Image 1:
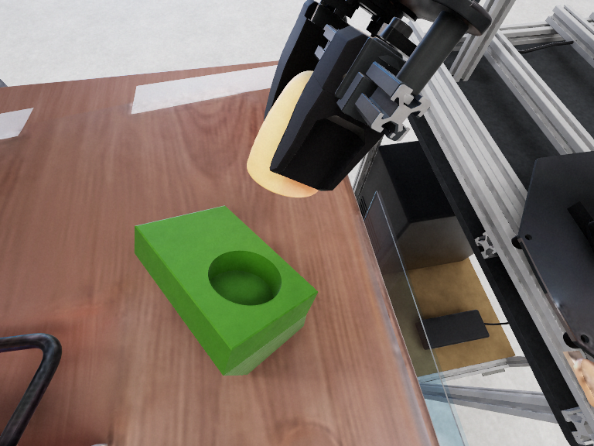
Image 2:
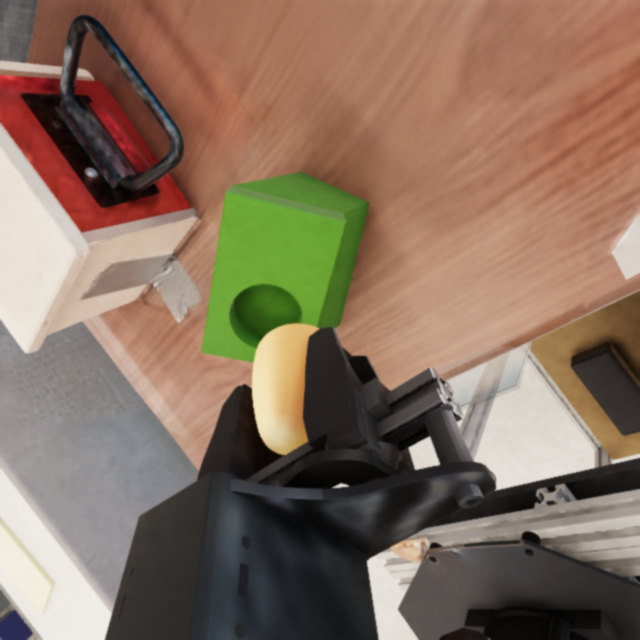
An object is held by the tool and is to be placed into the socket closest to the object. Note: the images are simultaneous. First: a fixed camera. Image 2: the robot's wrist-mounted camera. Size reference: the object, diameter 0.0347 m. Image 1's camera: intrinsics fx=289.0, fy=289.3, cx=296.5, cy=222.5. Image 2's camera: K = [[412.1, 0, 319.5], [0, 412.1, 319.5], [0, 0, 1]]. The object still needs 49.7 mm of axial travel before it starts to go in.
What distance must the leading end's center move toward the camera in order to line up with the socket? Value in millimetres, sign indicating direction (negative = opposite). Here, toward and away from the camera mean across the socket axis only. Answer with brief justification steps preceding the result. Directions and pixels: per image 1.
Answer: Image 1: leading end at (284, 174), socket at (246, 275)
Image 2: leading end at (300, 361), socket at (266, 317)
Let g be the gap along the axis, d the offset away from image 1's camera, and s the offset to the right in image 1
s ≈ 3.1 mm
In image 1 it looks 47.7 mm out along the axis: 0.71 g + 0.7 d - 0.01 s = 47.7
In image 2 it looks 14.2 mm out along the axis: 0.43 g - 0.54 d + 0.72 s = 14.2
Solving: g = 49.9 mm, d = 17.6 mm
So: 17.6
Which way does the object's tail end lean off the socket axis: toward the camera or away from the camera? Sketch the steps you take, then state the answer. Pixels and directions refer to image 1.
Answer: If it were straight, the object would be seen about 66° from end-on
It's seen about 59° from end-on
Its tail end leans 66 - 59 = 7° toward the camera, so its leading end points away from the camera
So: toward
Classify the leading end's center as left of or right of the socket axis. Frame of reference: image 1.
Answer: right
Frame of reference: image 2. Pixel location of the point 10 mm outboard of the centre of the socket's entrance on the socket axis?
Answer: (264, 326)
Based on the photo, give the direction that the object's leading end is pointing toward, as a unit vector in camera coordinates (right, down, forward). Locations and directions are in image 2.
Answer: [0.06, -0.48, 0.88]
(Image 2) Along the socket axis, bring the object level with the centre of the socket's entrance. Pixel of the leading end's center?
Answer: (300, 309)
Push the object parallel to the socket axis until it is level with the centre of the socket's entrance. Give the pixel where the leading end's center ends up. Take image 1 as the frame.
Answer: (258, 254)
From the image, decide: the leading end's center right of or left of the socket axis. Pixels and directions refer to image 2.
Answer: right
